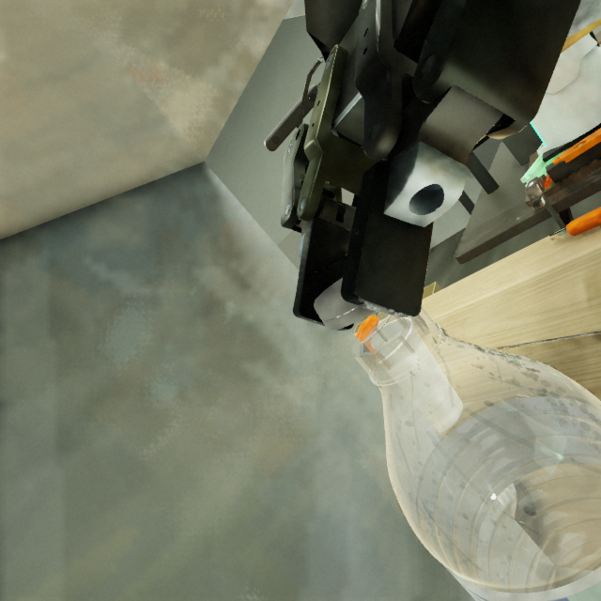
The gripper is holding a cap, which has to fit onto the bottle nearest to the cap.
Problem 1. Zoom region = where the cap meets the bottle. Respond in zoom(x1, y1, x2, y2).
zoom(300, 220, 460, 380)
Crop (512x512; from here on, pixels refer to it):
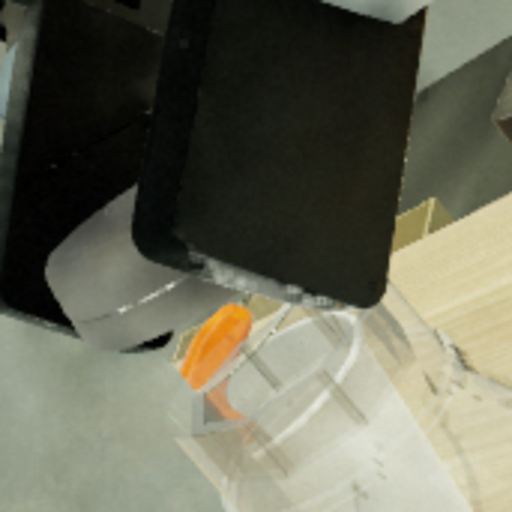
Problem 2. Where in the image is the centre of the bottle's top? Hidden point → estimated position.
(276, 356)
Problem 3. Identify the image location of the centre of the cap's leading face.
(202, 275)
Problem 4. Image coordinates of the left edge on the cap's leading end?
(88, 347)
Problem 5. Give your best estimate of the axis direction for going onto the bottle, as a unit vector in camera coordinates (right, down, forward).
[0.65, 0.75, 0.10]
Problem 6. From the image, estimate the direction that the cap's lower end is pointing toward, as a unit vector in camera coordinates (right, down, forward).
[0.55, 0.83, 0.12]
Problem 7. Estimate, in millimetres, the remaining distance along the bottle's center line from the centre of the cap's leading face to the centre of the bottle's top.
8.2 mm
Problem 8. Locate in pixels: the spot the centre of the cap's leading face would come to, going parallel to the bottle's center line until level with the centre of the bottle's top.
(255, 337)
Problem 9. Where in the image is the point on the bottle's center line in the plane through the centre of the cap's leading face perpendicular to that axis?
(219, 289)
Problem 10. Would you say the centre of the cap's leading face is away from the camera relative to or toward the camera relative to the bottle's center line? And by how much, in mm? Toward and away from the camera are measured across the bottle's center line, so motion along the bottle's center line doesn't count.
8.5 mm away
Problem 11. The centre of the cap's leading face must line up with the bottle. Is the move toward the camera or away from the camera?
Toward
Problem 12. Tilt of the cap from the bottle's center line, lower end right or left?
Left
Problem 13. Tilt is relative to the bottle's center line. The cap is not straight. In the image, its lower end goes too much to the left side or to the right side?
left
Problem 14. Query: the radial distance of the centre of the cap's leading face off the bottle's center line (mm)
8.5
